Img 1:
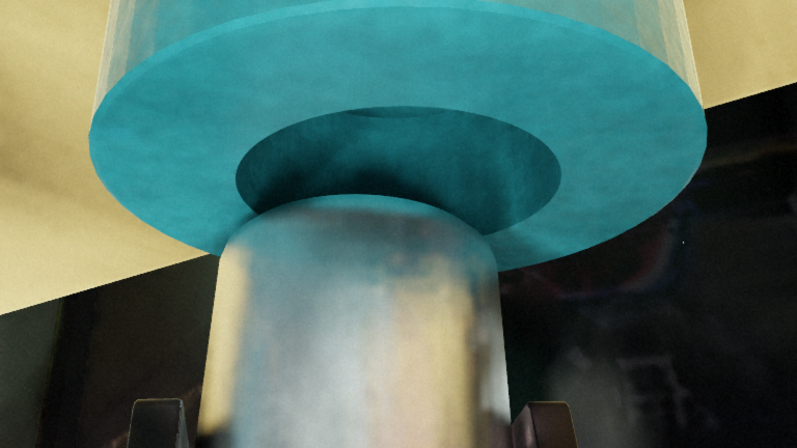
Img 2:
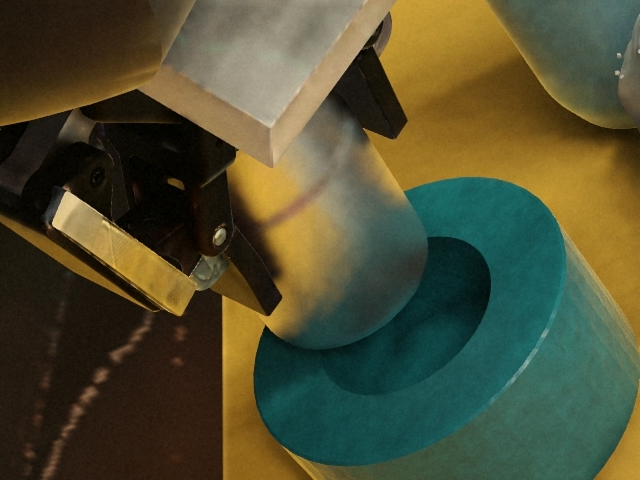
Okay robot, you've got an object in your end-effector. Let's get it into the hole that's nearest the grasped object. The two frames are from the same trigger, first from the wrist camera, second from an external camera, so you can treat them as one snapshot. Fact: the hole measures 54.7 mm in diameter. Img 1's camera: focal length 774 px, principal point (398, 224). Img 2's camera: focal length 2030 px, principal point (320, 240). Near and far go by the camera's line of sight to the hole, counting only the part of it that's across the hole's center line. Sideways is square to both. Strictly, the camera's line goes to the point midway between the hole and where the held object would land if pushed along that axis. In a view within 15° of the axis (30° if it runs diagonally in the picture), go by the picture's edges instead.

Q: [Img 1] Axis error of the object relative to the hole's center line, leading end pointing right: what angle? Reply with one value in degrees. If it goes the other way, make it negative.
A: 0.7
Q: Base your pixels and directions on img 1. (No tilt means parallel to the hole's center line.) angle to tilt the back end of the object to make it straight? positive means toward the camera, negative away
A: -4.7°
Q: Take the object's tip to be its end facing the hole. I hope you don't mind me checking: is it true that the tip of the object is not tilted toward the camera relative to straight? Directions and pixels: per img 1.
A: Yes
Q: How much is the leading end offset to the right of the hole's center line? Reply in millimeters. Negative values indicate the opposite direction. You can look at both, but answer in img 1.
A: -7
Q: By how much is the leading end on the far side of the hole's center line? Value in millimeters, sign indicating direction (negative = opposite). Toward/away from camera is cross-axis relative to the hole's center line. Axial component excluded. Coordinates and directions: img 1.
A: 23
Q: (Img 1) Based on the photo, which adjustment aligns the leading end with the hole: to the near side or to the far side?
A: Near side
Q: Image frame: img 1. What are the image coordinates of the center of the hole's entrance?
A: (398, 190)
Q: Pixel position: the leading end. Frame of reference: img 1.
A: (359, 250)
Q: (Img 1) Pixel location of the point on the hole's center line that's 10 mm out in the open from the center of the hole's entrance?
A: (399, 244)
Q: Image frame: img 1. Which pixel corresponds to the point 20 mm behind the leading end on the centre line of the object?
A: (357, 347)
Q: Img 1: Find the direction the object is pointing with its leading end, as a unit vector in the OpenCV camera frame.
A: [0.00, -0.89, 0.46]
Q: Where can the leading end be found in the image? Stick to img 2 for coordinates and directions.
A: (350, 281)
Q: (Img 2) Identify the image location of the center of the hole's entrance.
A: (403, 314)
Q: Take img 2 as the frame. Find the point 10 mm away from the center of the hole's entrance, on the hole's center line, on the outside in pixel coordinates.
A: (385, 292)
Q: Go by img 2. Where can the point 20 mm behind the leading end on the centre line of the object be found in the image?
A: (319, 239)
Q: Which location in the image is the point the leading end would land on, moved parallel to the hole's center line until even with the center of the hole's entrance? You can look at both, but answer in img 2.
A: (354, 286)
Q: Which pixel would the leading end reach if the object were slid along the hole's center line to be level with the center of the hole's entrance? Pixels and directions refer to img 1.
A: (360, 239)
